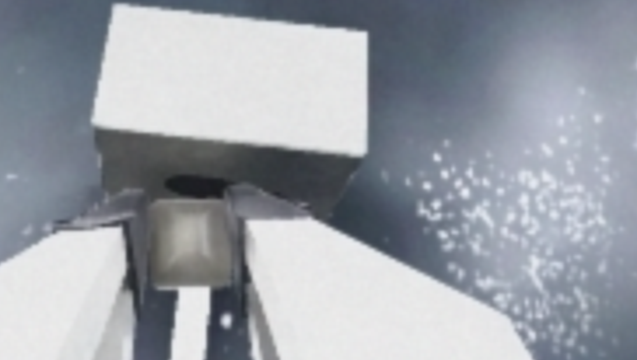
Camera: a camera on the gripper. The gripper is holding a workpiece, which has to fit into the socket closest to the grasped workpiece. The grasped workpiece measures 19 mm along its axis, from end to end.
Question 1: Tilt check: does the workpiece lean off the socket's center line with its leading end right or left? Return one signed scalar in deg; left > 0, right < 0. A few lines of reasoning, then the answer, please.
Leading end at (187, 202)
10 mm back along its center line: (189, 245)
If it were straight, that would be at (182, 244)
The difference has a component of 7.1 px right
At about 4.61 px/mm, that's 7.1 / 4.61 = 1.5 mm
Its tail end leans asin(1.5 / 10) = 9° that way, so its leading end points left
Final answer: 9
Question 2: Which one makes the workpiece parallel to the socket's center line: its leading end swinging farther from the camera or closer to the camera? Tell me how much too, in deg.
0°
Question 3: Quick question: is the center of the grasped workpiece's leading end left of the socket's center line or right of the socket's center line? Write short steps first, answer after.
Leading end at (187, 202), socket at (204, 188)
Gap along the axis ≈ 3.9 mm
Pushed straight in, it lands at (189, 186)
Its miss has a component of 15.4 px left
Scale that way ≈ 4.45 px/mm
Offset = 15.4 / 4.45 = 3.5 mm
Final answer: Left
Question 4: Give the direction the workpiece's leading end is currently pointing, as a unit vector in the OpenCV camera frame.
[-0.05, -0.91, 0.40]
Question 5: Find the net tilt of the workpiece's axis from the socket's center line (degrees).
9
